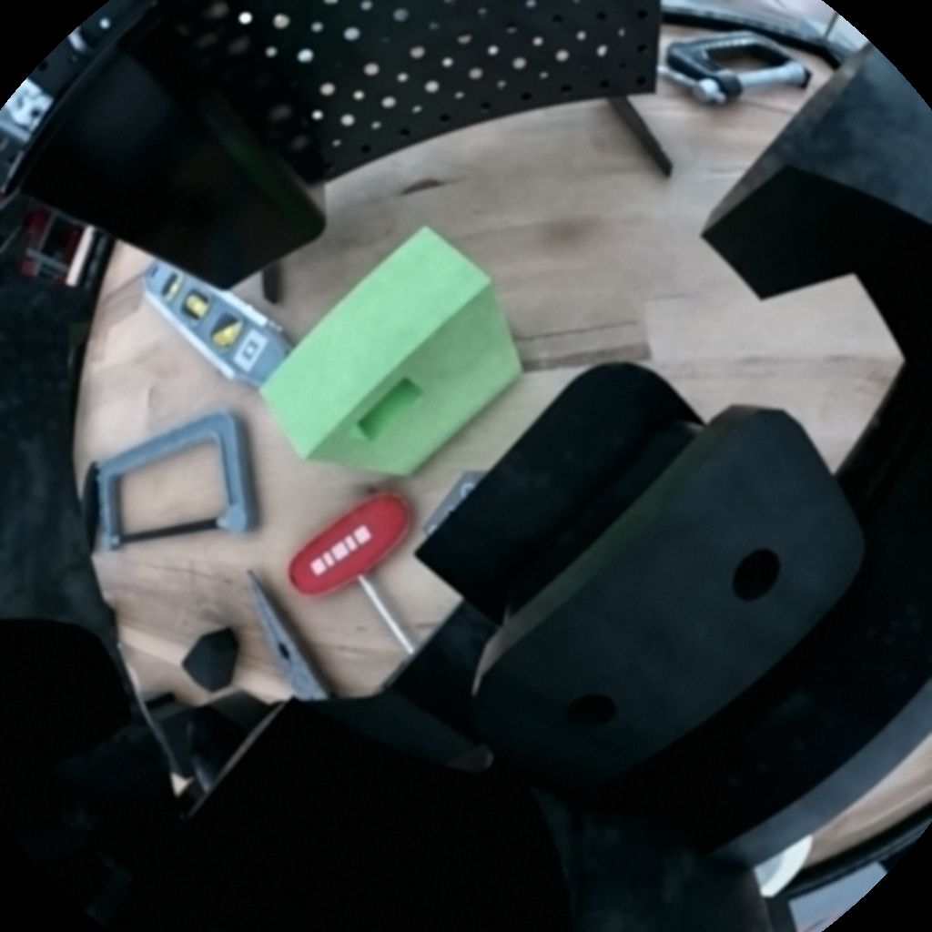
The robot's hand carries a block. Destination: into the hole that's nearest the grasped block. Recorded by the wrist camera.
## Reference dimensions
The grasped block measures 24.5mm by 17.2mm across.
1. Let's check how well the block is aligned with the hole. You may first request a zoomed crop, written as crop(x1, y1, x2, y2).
crop(240, 310, 510, 580)
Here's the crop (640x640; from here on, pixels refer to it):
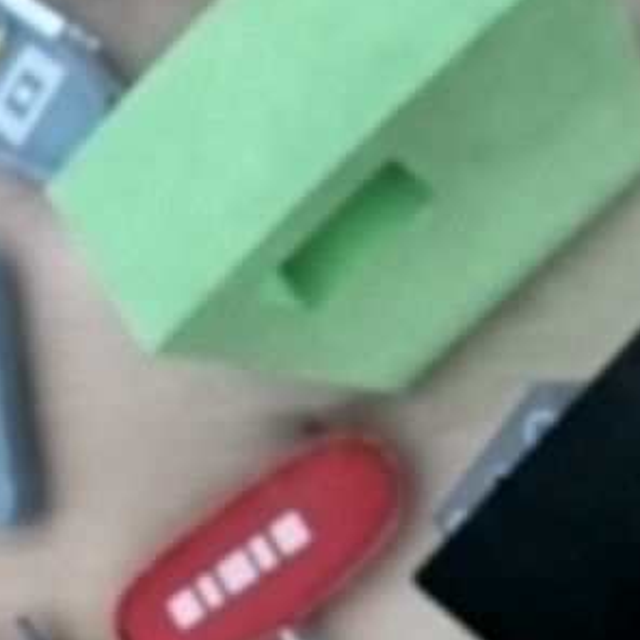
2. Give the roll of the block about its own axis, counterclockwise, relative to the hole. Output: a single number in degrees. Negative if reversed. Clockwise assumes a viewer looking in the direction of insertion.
19.6
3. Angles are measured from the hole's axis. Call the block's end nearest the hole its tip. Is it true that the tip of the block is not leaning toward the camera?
Yes
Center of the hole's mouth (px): (348, 241)
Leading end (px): (519, 446)
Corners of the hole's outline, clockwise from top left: (249, 295), (391, 156), (439, 193), (312, 314)
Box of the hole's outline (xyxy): [249, 156, 439, 314]
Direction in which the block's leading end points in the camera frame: [-0.60, -0.69, 0.41]
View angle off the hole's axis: 64.5°
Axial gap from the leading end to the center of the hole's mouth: 36.7 mm
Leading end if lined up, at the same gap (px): (517, 448)
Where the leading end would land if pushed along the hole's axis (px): (349, 238)
